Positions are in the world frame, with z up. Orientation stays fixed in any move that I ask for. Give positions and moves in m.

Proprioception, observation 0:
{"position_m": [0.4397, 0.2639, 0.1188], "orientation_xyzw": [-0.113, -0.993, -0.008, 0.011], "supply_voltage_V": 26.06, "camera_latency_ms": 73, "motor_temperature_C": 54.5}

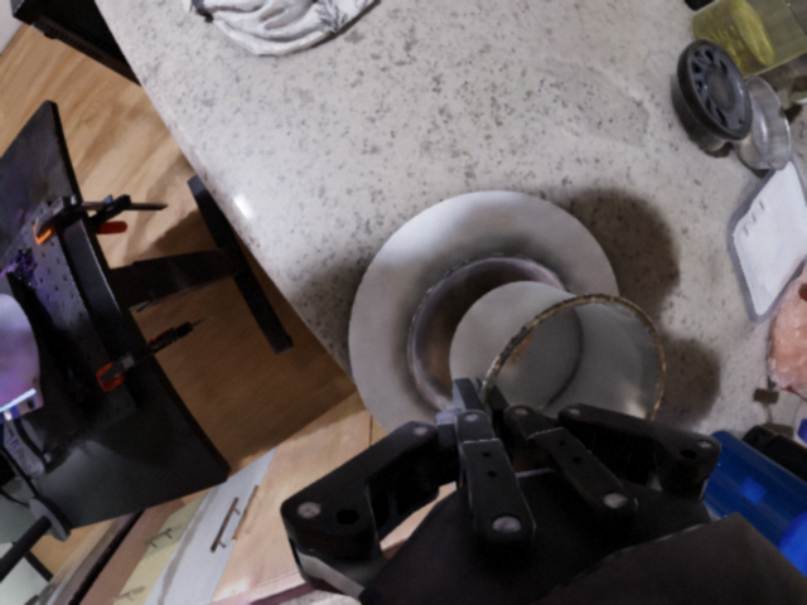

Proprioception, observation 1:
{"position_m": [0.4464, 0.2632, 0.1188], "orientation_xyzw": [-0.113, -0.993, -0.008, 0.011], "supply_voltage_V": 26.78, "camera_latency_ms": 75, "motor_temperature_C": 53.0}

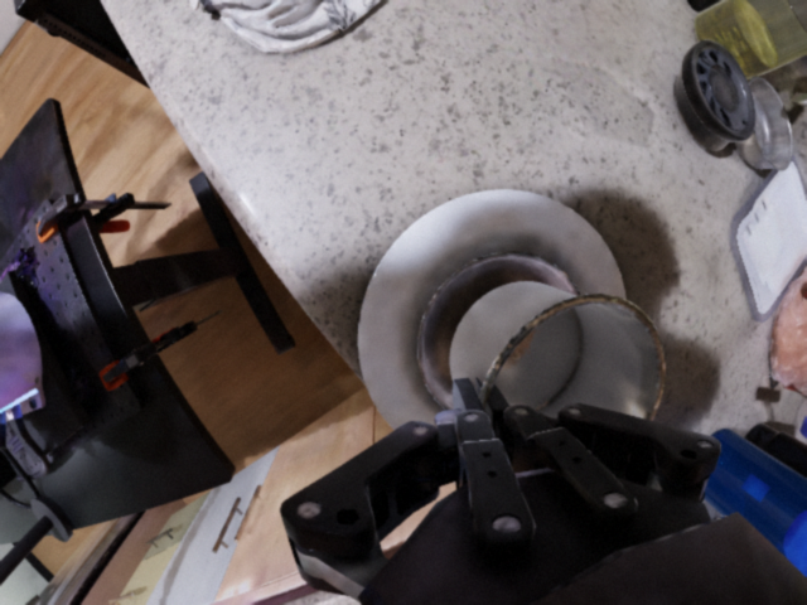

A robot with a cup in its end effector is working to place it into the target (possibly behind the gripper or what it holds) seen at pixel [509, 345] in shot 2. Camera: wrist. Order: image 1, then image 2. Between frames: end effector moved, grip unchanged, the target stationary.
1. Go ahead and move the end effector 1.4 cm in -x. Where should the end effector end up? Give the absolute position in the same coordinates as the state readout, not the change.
[0.4324, 0.2632, 0.1188]

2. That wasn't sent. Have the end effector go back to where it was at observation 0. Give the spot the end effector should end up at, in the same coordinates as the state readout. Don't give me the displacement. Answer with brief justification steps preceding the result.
Now at [0.4464, 0.2632, 0.1188]
Move by [-0.0067, 0.0007, 0.0000]
x: 0.4464 - 0.0067 = 0.4397
y: 0.2632 + 0.0007 = 0.2639
z: 0.1188 + 0.0000 = 0.1188
=> [0.4397, 0.2639, 0.1188]
